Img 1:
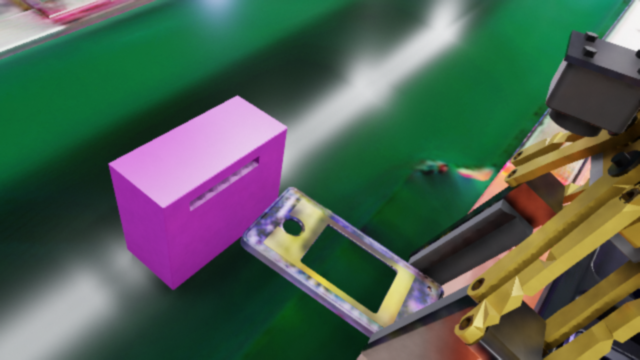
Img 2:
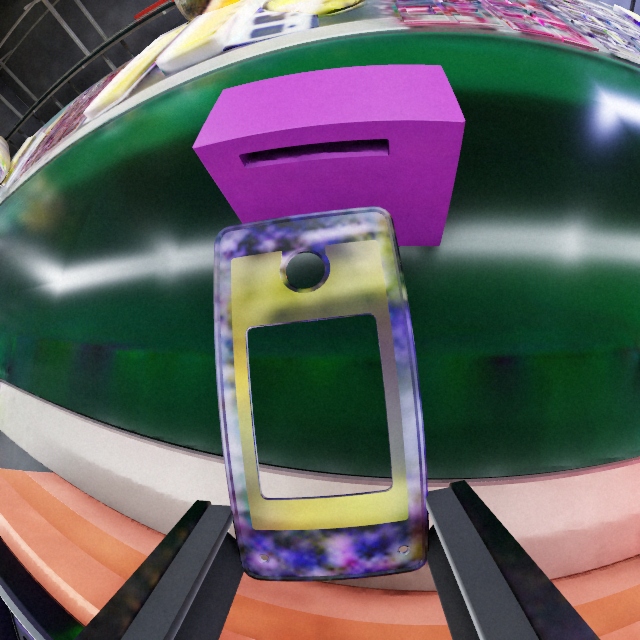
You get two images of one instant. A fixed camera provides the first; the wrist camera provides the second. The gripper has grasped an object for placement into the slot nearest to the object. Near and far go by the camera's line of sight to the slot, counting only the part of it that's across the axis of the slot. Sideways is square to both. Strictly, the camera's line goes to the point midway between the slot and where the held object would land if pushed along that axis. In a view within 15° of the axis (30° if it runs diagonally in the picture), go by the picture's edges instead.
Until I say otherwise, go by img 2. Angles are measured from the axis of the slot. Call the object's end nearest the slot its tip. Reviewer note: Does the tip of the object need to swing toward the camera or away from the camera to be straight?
The tip needs to swing 6.1° away from the camera.
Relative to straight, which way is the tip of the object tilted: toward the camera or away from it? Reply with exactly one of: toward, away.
toward
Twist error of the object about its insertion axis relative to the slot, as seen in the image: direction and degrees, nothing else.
clockwise 6.5°
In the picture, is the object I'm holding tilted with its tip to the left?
Yes
